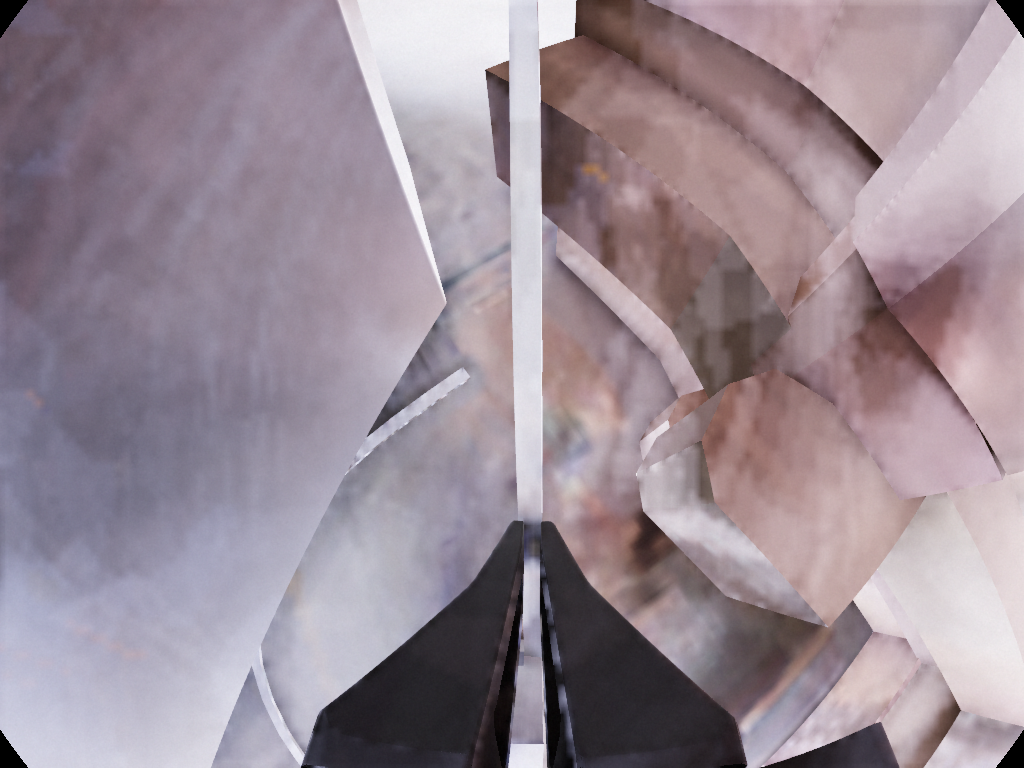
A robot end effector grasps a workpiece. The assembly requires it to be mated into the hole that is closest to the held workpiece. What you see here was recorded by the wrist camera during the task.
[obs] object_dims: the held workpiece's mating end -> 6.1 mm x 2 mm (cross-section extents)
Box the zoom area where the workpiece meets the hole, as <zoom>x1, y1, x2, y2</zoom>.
<zoom>480, 560, 620, 700</zoom>
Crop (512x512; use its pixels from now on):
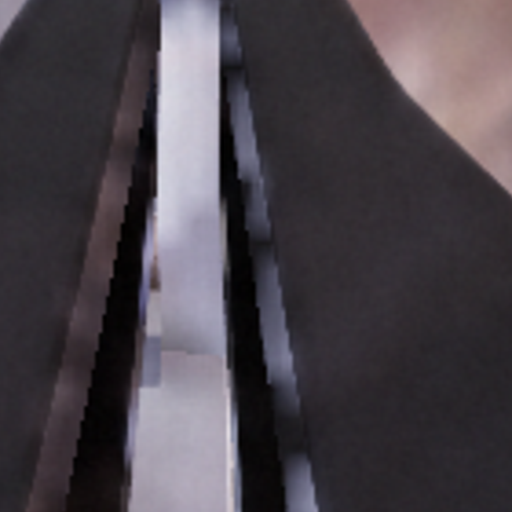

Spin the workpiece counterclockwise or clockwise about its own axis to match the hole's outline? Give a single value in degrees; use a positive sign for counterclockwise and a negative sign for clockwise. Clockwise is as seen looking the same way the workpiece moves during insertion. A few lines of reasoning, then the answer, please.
Across its leading end, its midline runs from (163, 342) to (226, 348)
Matched to the hole, that would run from (163, 345) to (227, 345)
So it's rolled about 8° clockwise
=> 8

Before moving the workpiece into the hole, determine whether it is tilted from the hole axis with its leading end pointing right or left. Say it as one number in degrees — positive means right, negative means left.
1

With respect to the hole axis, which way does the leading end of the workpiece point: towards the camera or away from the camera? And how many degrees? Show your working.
Leading end at (195, 345)
30 mm back along its center line: (197, 149)
If it were straight, that would be at (198, 96)
The difference has a component of 45.5 px towards the camera
At about 6.54 px/mm, that's 45.5 / 6.54 = 7.0 mm
Its back end leans asin(7.0 / 30) = 13° that way, so its leading end points away from the camera
=> away, 13°

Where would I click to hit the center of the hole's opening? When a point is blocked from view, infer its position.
(98, 359)

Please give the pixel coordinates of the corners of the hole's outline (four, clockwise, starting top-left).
(40, 332), (161, 334), (159, 386), (33, 383)

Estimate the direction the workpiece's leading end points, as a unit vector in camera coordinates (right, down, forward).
[0.03, 0.94, 0.34]

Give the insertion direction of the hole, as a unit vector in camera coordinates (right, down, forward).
[0.01, 0.99, 0.11]

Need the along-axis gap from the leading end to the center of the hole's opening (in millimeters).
2.6 mm

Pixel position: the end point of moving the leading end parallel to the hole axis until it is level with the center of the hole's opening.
(194, 364)

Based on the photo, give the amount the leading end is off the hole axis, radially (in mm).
9.2 mm
